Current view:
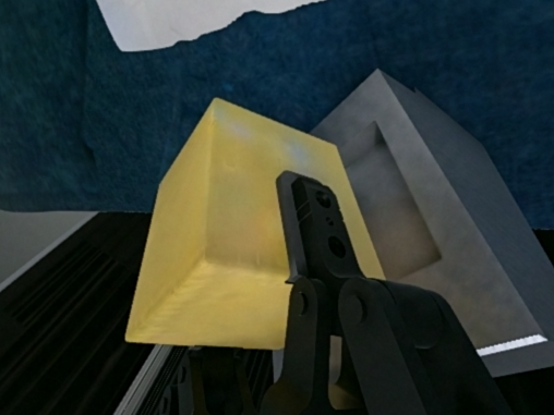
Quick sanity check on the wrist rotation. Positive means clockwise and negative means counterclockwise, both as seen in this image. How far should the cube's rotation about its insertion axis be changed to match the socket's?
2°

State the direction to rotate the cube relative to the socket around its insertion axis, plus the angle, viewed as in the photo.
clockwise, 2°

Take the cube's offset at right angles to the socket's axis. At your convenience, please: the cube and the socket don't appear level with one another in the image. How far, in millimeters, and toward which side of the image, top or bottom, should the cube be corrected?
Toward the top, 18.4 mm

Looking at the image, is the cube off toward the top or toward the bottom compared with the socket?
It's off toward the bottom of the image.

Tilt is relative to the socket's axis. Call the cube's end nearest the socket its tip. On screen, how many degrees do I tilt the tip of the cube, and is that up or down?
4°, down
